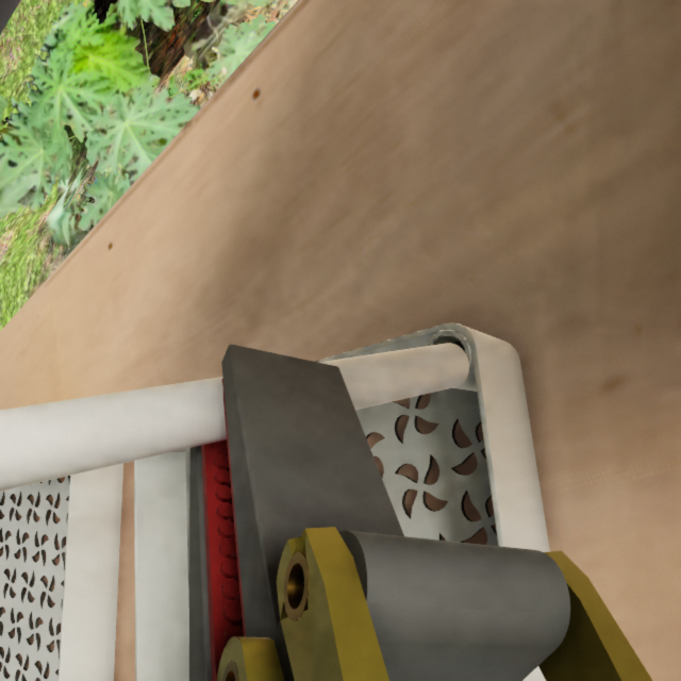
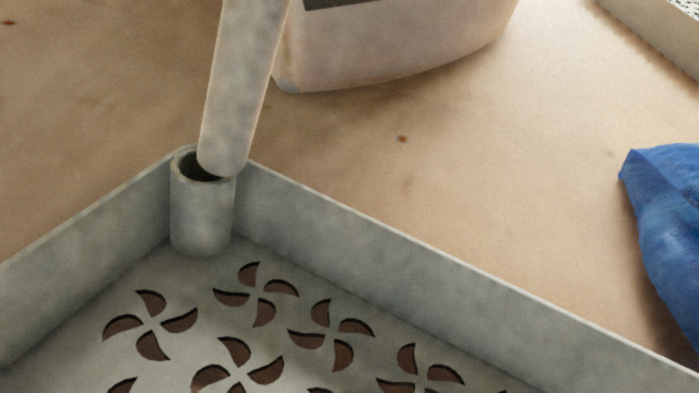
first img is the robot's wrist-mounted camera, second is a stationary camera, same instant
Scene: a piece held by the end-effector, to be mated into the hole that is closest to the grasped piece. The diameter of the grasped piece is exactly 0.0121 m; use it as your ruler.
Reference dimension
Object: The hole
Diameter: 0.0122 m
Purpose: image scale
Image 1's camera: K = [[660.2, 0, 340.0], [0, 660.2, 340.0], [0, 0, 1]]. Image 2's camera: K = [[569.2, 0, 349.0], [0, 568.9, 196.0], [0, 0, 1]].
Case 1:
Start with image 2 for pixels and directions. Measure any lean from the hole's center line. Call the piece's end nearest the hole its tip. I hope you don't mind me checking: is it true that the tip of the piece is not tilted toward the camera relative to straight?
Yes

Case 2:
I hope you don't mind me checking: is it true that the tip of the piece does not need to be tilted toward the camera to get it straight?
No

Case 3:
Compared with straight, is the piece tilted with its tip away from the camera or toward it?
It's tilted with its tip away from the camera.

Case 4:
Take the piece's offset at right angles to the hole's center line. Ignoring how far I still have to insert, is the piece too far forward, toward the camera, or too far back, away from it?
It's too far back.

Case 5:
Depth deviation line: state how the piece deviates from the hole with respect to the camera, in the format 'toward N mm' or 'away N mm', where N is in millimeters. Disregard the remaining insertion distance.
away 0.7 mm

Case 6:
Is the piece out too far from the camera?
Yes

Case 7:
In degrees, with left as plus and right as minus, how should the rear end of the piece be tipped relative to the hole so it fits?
+5°

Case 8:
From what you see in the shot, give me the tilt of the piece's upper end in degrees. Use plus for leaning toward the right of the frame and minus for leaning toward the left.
5°

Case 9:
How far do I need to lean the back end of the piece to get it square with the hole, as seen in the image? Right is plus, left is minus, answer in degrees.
-5°

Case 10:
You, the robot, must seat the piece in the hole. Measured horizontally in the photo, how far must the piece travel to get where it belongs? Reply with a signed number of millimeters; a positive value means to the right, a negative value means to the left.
-4.1 mm

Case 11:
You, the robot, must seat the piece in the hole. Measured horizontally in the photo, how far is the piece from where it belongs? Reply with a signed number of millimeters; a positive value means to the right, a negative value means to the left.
+4.1 mm

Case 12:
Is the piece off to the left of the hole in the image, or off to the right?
It's off to the right.
